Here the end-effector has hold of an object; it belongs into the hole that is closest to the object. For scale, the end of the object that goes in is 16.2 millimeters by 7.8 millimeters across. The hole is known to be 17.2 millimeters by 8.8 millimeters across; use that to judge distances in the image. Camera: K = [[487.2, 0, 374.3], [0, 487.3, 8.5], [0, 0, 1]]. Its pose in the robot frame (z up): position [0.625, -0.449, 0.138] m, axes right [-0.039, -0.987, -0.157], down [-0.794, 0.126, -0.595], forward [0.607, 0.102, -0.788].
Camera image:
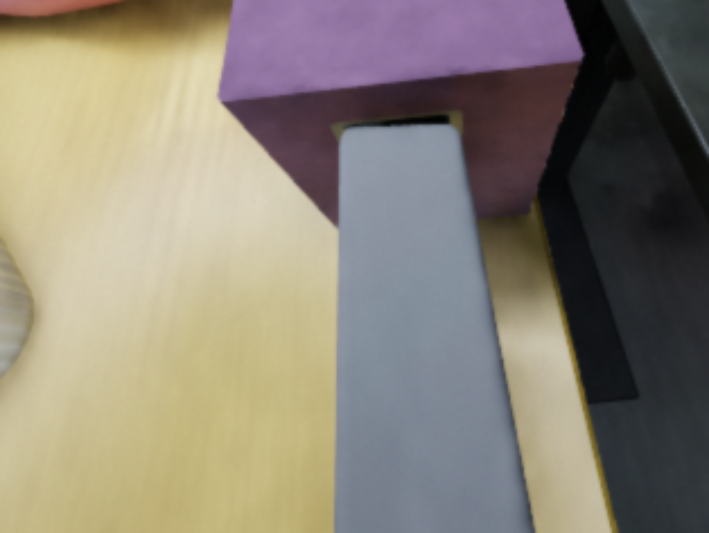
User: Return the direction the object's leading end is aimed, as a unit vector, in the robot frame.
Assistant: [0.99, 0.02, -0.17]

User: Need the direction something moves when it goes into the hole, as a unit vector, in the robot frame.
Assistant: [1.00, 0.00, 0.00]

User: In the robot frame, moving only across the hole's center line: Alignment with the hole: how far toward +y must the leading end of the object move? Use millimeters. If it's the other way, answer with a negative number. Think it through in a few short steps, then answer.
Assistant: Move to the right ≈ 0.0 mm, along [0.00, -1.00, -0.09]
Move further from the camera ≈ 11.2 mm, along [0.00, 0.09, -1.00]
y: 0.0 × -1.0 + 11.2 × 0.09 = 1.0 mm
Answer: 1.0

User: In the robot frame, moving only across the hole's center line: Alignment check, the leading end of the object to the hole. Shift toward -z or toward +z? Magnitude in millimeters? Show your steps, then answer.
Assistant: Move to the right ≈ 0.0 mm, along [0.00, -1.00, -0.09]
Move further from the camera ≈ 11.2 mm, along [0.00, 0.09, -1.00]
z: 0.0 × -0.09 + 11.2 × -1.0 = -11.2 mm
Answer: 11.2 mm -z

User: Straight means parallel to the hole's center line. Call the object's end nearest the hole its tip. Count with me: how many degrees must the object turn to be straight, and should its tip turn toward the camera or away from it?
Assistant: 10 degrees, toward the camera.

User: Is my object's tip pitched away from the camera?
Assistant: Yes.

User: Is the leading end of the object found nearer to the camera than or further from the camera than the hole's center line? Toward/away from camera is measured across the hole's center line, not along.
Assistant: nearer

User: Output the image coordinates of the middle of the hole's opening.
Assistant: [398, 130]

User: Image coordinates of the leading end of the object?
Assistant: [398, 136]

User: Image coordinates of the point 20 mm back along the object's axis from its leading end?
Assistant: [411, 293]

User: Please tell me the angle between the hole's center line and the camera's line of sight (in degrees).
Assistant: 67

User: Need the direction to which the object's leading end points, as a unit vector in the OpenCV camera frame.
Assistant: [-0.03, -0.68, 0.73]

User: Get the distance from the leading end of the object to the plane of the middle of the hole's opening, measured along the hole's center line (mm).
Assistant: 5.6

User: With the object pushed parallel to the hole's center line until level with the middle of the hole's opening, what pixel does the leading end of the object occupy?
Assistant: [395, 99]
